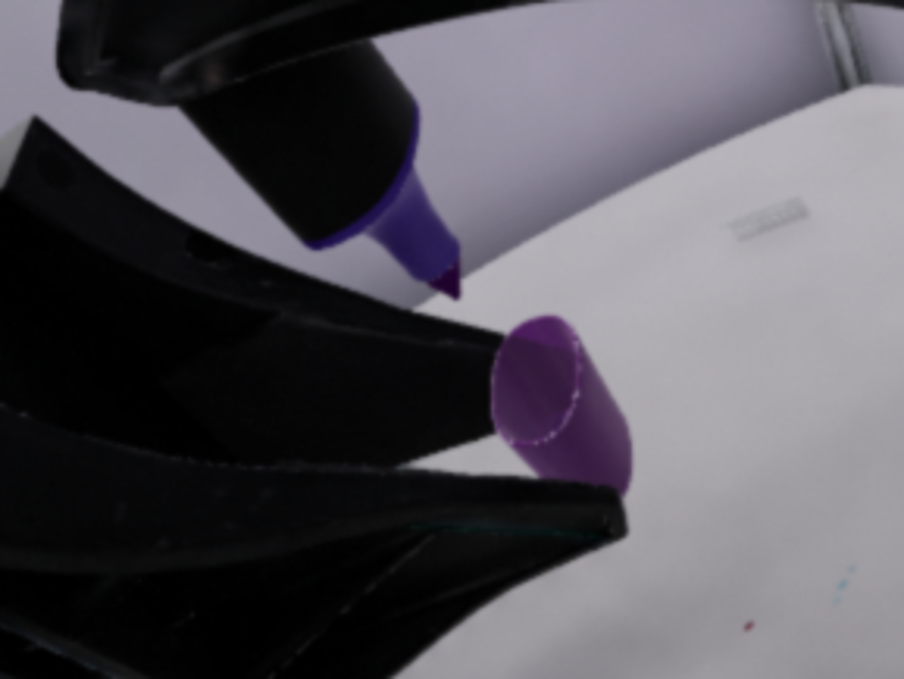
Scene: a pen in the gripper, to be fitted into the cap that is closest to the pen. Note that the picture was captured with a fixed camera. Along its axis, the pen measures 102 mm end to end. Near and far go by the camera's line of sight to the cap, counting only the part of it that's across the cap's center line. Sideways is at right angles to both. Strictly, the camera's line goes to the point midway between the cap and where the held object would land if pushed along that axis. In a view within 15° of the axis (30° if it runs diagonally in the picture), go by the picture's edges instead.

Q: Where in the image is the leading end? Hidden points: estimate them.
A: (459, 288)

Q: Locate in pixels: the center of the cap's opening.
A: (534, 376)

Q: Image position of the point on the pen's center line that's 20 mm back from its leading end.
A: (384, 197)

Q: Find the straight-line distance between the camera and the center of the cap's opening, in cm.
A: 14.5 cm

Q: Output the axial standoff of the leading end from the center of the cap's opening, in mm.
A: 28 mm

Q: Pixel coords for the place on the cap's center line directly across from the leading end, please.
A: (459, 273)

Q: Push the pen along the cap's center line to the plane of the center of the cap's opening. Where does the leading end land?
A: (535, 391)

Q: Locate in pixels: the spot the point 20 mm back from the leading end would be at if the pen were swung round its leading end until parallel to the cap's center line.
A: (389, 195)

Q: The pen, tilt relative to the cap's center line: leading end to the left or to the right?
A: right

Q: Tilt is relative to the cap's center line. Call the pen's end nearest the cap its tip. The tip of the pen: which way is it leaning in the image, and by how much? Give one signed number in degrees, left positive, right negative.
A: -2°

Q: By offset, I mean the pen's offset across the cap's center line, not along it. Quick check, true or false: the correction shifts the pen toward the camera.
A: False

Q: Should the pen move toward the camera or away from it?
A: away

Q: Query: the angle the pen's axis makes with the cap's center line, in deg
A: 2°
